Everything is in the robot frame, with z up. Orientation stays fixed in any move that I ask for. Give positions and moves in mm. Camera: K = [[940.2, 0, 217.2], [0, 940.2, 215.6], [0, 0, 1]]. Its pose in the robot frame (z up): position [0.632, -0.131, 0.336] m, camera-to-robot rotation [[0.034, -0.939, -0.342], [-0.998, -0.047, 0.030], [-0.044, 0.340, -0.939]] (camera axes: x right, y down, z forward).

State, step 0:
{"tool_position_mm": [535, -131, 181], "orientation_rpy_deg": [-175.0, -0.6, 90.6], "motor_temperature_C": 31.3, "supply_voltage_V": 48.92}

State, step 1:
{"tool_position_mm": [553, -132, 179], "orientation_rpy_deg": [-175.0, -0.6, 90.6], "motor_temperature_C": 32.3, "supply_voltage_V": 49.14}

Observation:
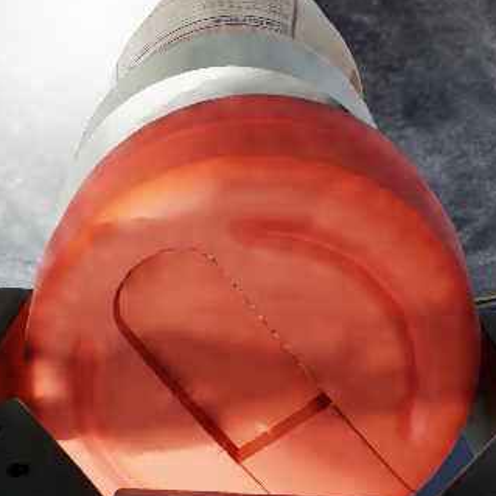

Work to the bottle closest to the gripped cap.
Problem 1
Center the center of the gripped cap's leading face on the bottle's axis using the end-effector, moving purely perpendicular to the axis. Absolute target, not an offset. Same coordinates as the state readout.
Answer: [559, -128, 179]
